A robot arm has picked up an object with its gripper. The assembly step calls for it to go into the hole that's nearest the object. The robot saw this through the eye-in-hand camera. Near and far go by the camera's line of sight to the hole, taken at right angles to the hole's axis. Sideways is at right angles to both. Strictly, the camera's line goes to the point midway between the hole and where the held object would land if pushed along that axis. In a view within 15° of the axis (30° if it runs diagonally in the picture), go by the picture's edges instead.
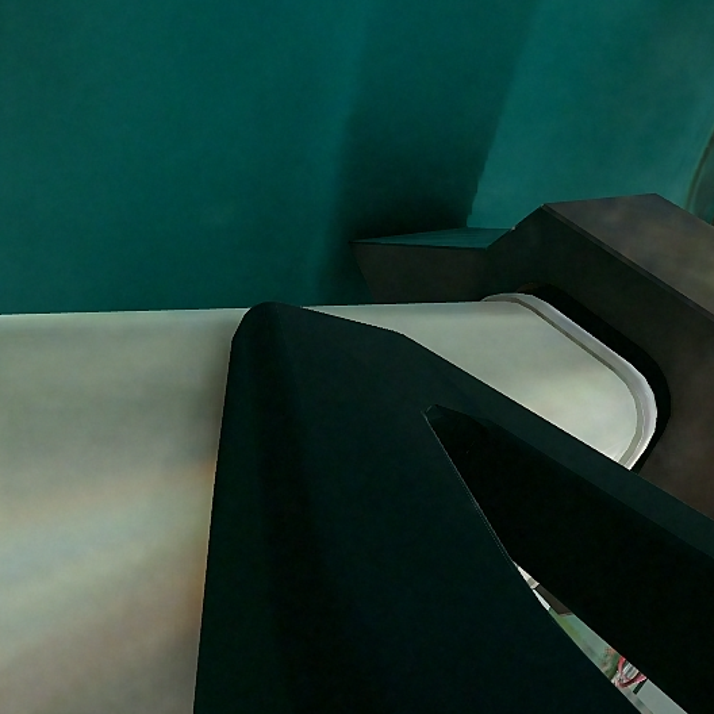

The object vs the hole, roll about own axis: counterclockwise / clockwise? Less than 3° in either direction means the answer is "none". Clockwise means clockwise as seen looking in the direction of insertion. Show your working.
Across its leading end, its midline runs from [448, 372] to [604, 505]
Matched to the hole, that would run from [446, 375] to [606, 502]
So it's rolled about 2° clockwise
Answer: none
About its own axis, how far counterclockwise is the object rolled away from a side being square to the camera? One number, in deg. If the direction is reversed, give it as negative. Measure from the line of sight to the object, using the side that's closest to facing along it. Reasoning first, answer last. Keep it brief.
Across its leading end, its midline runs from [448, 372] to [604, 505]
Square to the camera, that would run from [481, 341] to [564, 534]
So it's rolled about 30° counterclockwise
Answer: 30
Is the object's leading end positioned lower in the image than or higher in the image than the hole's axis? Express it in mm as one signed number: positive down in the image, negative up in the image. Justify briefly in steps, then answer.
Leading end at [521, 435], hole at [550, 419]
Gap along the axis ≈ 7.4 mm
Pushed straight in, it lands at [551, 421]
Its miss has a component of 2.9 px down in the image
Scale that way ≈ 6.67 px/mm
Offset = 2.9 / 6.67 = 0.4 mm
Answer: 0.4
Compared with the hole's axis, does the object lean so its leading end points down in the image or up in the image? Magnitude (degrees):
Down, 1°
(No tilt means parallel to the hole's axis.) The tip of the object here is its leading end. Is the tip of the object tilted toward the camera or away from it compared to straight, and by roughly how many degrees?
Away from the camera, 17°
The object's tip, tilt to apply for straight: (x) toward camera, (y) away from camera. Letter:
x
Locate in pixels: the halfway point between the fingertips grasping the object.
[213, 513]
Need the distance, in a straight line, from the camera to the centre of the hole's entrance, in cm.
11.6 cm
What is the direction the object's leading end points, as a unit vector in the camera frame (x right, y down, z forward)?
[0.51, 0.01, 0.86]
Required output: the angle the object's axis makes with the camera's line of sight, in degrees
26°
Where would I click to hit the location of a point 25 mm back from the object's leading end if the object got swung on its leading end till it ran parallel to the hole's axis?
[396, 491]
